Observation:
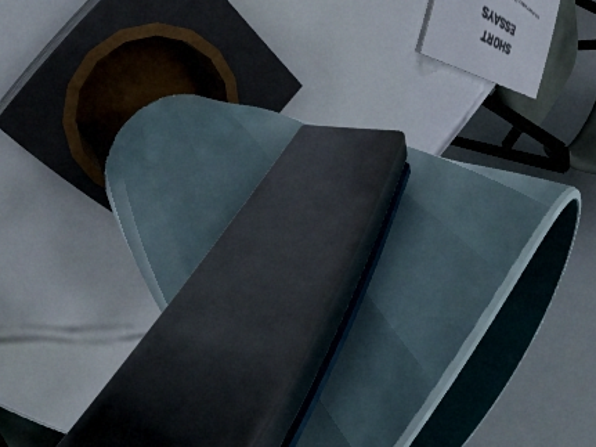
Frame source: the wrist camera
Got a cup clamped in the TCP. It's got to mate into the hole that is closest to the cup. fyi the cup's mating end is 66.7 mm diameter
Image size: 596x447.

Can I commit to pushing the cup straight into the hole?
No. Tilt the cup's tail end 10° to the left, pivoting on its leading end. Move the cup 11 mm toward the top of the picture. Then push it straight in.
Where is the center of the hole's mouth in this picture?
[155, 116]
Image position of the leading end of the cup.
[177, 168]
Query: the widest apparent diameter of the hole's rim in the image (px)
158 px
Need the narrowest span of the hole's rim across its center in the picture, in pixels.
147 px
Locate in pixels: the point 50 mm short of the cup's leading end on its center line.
[256, 231]
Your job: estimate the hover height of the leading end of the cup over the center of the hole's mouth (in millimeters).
30 mm
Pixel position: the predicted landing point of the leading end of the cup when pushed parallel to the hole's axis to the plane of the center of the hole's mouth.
[157, 140]
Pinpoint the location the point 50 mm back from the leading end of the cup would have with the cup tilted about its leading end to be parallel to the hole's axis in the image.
[231, 239]
